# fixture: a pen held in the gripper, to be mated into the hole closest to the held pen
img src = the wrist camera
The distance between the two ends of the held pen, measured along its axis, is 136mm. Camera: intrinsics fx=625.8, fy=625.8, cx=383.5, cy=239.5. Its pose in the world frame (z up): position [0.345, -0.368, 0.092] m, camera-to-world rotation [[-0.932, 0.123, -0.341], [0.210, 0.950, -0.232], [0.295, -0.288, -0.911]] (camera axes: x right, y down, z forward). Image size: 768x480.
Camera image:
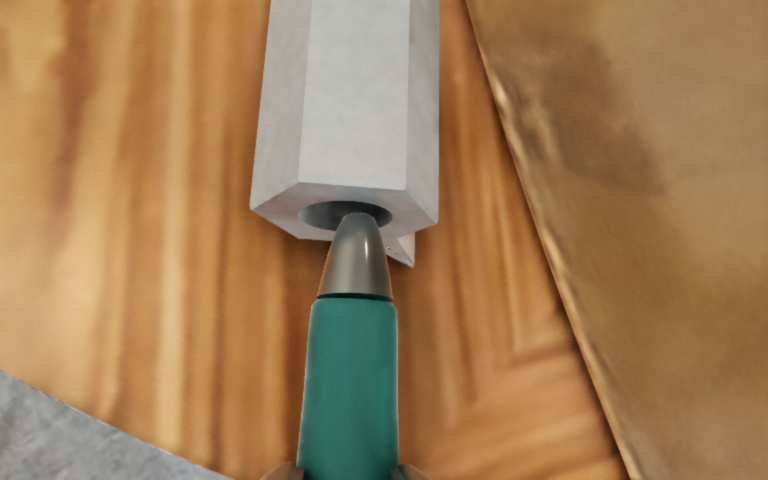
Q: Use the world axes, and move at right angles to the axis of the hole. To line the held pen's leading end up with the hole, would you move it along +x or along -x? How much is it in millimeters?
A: +x, 0.6 mm
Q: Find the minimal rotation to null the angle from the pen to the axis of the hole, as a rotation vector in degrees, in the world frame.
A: [3, -1, -1]
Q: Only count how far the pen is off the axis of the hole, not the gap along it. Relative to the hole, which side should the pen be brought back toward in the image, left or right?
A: Left
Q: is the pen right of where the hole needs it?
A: yes
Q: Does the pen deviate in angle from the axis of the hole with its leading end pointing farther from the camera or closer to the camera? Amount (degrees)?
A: Closer, 4 degrees
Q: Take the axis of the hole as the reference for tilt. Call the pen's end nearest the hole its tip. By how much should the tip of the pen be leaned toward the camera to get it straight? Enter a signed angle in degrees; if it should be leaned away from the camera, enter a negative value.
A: -4°
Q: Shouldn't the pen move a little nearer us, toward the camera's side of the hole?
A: No
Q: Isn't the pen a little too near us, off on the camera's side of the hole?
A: Yes
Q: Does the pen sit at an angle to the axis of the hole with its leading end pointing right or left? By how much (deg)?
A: 0 degrees
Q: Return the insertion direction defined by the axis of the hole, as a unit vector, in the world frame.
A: [-0.25, -0.97, 0.00]
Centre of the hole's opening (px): (345, 217)
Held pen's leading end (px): (358, 215)
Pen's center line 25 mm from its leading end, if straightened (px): (348, 434)
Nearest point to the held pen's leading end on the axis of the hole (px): (344, 226)
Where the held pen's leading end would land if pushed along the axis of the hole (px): (359, 206)
